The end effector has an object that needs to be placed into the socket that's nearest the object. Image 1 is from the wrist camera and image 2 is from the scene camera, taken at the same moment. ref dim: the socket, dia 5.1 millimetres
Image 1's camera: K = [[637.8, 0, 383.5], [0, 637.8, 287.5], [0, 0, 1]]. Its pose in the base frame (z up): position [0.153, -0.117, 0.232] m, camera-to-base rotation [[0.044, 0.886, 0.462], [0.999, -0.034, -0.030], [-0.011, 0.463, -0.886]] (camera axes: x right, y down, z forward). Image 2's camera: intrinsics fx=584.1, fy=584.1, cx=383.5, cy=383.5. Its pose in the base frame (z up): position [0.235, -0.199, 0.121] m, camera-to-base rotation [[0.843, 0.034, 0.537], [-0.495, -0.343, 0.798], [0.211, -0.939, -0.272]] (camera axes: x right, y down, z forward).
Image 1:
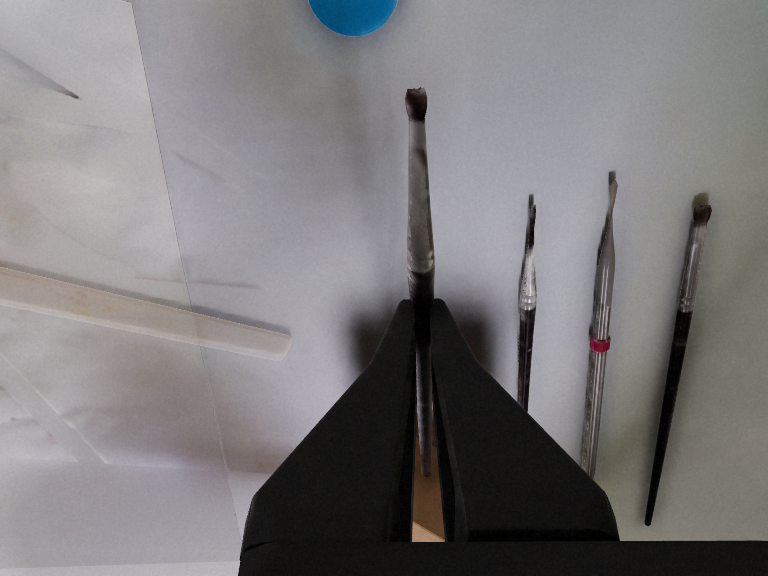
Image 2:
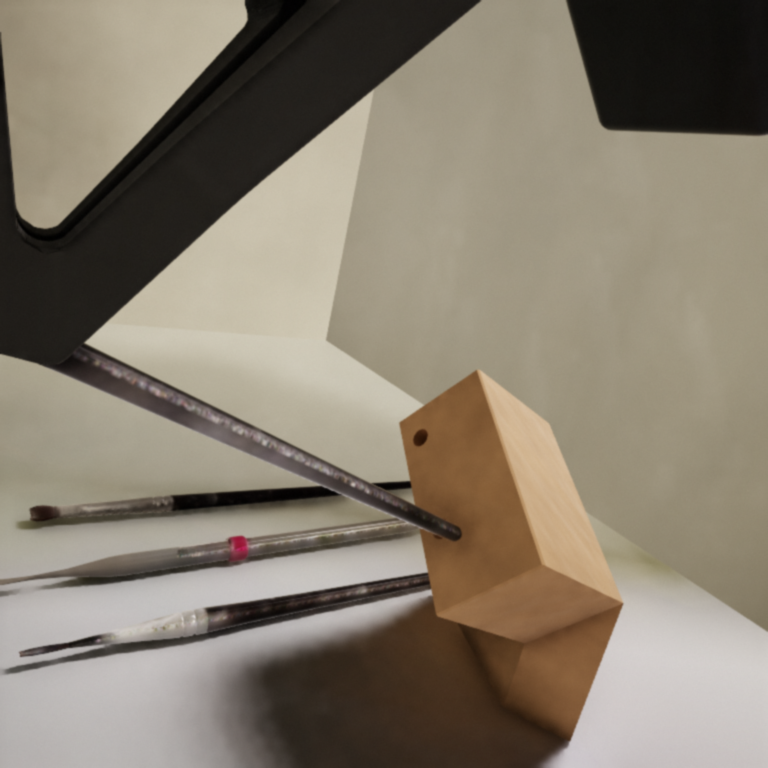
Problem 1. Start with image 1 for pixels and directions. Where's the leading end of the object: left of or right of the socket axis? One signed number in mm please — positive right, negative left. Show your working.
Leading end at (426, 473), socket at (443, 469)
Gap along the axis ≈ 1.0 mm
Pushed straight in, it lands at (426, 474)
Its miss has a component of 16.7 px left
Scale that way ≈ 2.69 px/mm
Offset = 16.7 / 2.69 = 6.2 mm
Final answer: -6.2

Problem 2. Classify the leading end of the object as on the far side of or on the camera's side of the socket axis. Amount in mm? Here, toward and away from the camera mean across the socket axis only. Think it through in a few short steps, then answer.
Image 1: leading end at (426, 473), socket at (443, 469)
Image 2: leading end at (458, 535), socket at (440, 528)
Let g be the gap along the axis, d the offset away from image 1's camera, and s the offset to the right in image 1
s ≈ -6.2 mm
In image 1 it looks -2.3 mm out along the axis: 0.37 g + 0.93 d + 0.03 s = -2.3
In image 2 it looks -4.4 mm out along the axis: 0.66 g + 0.26 d + 0.7 s = -4.4
Solving: g = 1.0 mm, d = -2.7 mm
Final answer: 2.7 mm to the camera's side

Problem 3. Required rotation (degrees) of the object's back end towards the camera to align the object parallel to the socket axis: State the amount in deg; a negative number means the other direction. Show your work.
Leading end at (426, 473)
50 mm back along its center line: (425, 414)
If it were straight, that would be at (428, 413)
The difference has a component of 1.1 px towards the camera
At about 2.96 px/mm, that's 1.1 / 2.96 = 0.4 mm
Its back end leans asin(0.4 / 50) = 0° that way
Final answer: 0

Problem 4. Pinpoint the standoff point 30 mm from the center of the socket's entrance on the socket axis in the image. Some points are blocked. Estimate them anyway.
(446, 435)

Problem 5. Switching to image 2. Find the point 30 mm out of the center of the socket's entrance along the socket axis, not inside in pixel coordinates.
(354, 489)

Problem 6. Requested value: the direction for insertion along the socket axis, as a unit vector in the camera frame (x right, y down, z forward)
[0.67, 0.43, 0.60]

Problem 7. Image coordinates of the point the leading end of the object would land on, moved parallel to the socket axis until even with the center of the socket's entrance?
(460, 536)

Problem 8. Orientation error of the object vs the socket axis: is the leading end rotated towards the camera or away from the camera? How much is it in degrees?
1 deg away

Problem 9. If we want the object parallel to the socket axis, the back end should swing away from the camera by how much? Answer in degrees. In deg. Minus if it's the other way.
1
